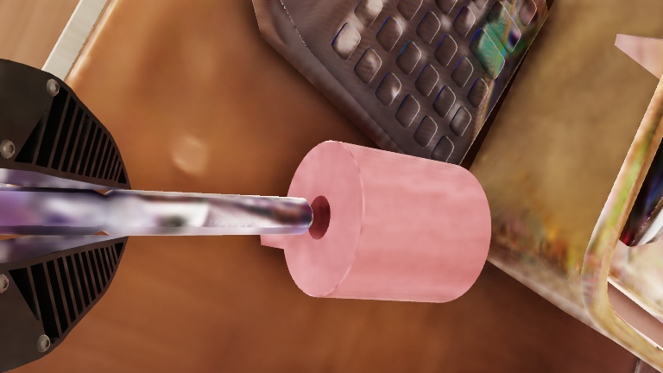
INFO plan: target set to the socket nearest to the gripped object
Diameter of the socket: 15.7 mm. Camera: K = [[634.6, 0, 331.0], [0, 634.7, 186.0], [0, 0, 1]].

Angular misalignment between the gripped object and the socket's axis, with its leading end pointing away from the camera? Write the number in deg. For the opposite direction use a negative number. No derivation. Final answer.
1.0
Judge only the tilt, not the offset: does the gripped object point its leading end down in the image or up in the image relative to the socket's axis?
Up
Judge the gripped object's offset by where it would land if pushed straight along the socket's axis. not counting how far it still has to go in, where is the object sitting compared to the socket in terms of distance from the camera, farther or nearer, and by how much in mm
farther, 3.8 mm
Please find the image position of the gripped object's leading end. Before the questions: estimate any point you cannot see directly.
[307, 216]
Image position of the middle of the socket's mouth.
[318, 217]
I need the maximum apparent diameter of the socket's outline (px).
44 px
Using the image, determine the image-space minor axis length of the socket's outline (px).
22 px
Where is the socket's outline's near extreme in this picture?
[330, 219]
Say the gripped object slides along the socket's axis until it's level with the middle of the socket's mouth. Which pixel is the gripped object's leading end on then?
[313, 216]
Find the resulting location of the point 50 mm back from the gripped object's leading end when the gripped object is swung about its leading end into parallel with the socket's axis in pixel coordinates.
[171, 199]
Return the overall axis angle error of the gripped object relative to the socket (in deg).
5.2°
